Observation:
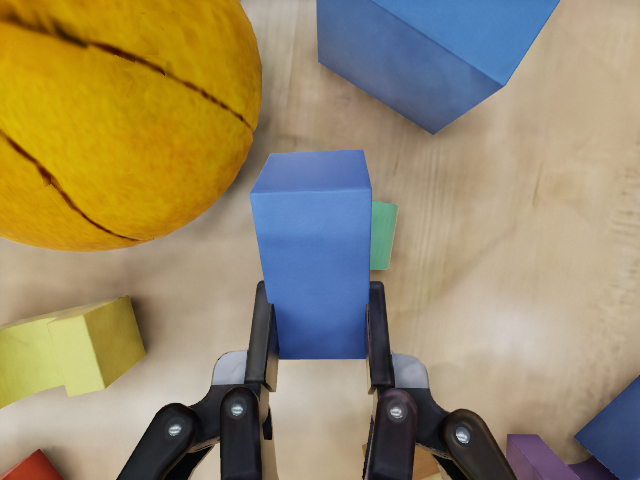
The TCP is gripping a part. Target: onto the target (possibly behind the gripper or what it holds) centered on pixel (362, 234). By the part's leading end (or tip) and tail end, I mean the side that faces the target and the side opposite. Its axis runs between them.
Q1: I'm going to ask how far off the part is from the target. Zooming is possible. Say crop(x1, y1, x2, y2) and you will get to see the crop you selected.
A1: crop(210, 110, 450, 350)
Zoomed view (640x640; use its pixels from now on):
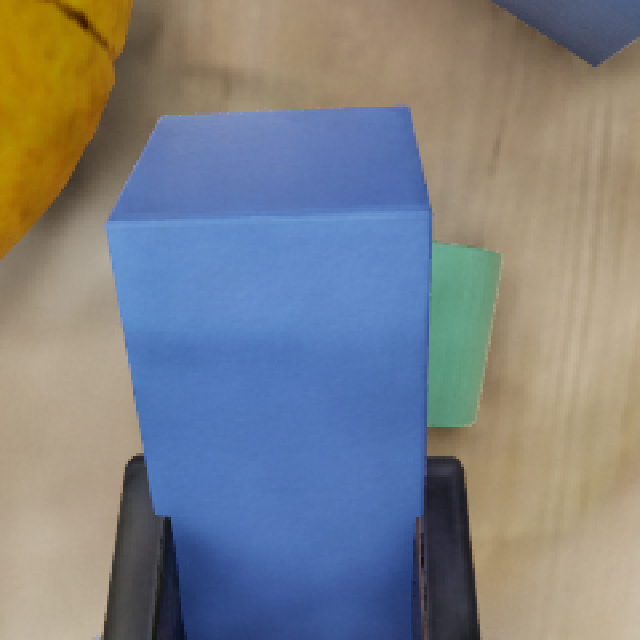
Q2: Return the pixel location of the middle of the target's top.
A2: [407, 331]
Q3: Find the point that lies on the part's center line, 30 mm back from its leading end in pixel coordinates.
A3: [290, 440]
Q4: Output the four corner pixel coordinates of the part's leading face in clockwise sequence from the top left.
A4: [159, 113], [410, 103], [404, 497], [211, 500]
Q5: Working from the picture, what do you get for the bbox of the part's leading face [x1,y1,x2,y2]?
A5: [159, 103, 410, 500]
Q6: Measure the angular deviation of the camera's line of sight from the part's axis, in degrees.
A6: 31.0°
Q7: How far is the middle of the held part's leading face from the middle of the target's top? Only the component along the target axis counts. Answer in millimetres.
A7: Can't tell exactly when looking along the axis: about 15 to 33 mm. A look from the side would settle it.
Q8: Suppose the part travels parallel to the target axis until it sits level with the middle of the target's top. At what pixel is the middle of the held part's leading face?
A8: [297, 321]
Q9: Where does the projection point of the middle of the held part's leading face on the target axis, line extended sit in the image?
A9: [423, 340]
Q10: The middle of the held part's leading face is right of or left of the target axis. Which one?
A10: left
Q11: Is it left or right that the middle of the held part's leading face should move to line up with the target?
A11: right
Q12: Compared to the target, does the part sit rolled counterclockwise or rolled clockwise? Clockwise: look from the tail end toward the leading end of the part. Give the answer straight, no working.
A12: counterclockwise
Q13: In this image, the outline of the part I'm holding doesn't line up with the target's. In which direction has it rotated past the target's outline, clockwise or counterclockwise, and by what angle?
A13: Counterclockwise, 10.0°.
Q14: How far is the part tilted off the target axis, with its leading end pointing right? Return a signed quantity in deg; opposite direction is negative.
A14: 1.5
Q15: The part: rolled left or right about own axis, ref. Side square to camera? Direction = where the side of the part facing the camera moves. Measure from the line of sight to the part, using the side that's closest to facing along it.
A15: left
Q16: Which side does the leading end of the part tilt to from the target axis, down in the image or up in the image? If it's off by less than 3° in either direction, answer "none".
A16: up
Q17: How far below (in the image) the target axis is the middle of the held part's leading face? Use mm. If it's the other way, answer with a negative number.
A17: -2
